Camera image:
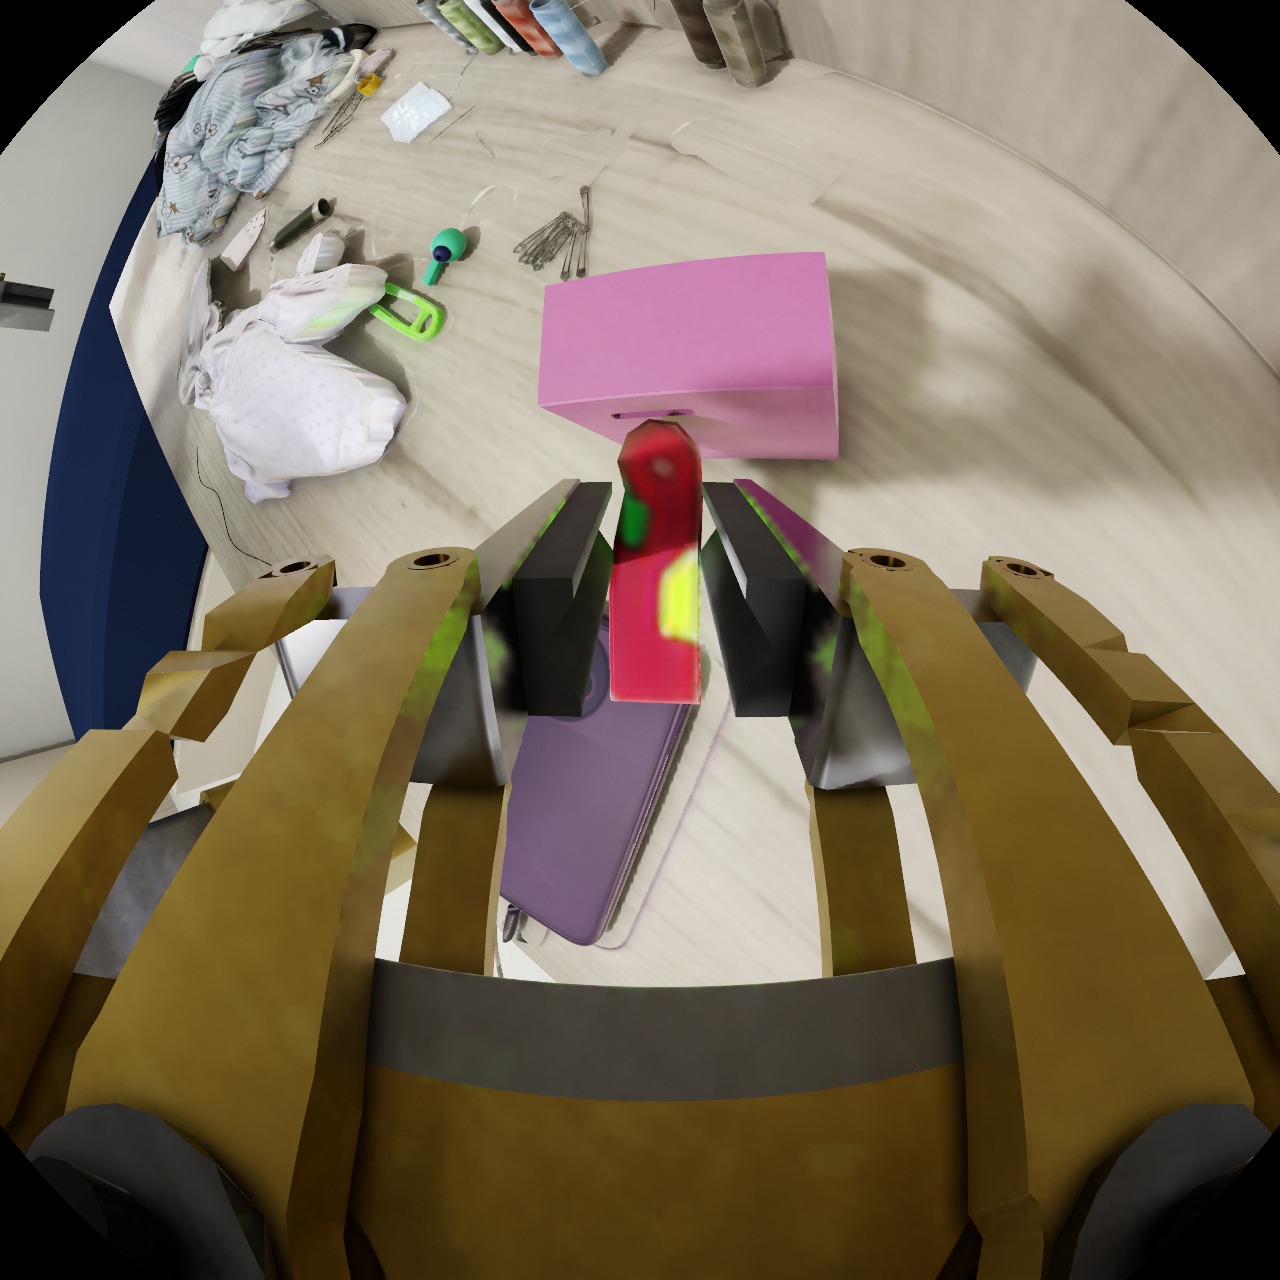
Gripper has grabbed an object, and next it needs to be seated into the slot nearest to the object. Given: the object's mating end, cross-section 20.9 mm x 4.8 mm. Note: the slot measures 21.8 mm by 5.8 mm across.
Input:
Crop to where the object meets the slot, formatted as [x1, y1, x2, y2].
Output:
[420, 350, 850, 780]
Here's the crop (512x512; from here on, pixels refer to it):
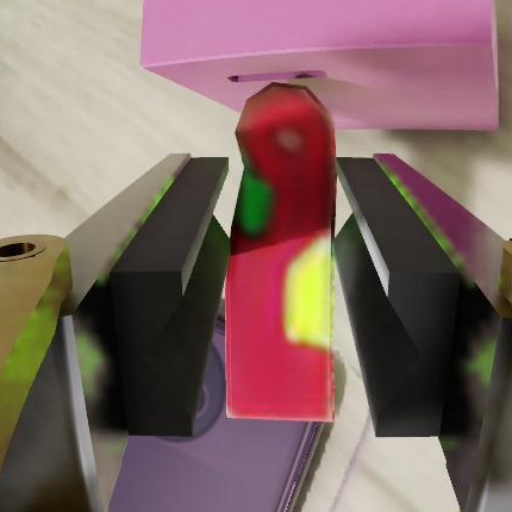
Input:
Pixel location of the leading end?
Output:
[285, 82]
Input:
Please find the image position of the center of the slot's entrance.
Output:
[276, 76]
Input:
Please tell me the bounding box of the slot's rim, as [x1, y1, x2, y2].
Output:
[228, 70, 326, 82]
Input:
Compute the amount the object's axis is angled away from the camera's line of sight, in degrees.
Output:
83
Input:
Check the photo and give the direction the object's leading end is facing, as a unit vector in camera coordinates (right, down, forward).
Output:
[0.00, -0.96, -0.27]
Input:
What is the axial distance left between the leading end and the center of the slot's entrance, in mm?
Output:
3
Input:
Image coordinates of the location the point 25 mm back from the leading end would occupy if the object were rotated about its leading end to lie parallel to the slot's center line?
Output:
[283, 204]
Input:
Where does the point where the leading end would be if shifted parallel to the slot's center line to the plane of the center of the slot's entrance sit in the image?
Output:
[286, 71]
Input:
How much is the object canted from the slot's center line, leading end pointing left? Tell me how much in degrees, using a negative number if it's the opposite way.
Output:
1
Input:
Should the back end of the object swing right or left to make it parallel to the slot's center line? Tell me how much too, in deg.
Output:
1 degree left
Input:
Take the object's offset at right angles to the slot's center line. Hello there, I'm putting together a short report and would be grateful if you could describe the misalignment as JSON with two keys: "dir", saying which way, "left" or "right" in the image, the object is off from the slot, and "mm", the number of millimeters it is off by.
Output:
{"dir": "right", "mm": 2}
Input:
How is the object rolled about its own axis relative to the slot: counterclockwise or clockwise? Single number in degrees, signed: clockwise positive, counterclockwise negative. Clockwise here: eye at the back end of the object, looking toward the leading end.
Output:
18
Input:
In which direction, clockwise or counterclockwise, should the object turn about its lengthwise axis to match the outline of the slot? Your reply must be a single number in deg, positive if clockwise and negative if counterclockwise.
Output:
-18
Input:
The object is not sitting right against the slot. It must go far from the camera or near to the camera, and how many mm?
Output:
Far from the camera, by 4 mm.
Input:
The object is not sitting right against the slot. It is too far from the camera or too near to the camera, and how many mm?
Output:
Too near to the camera, by 4 mm.
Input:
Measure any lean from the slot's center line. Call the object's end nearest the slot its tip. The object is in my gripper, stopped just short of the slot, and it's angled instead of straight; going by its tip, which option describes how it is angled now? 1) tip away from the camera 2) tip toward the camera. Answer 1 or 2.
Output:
2
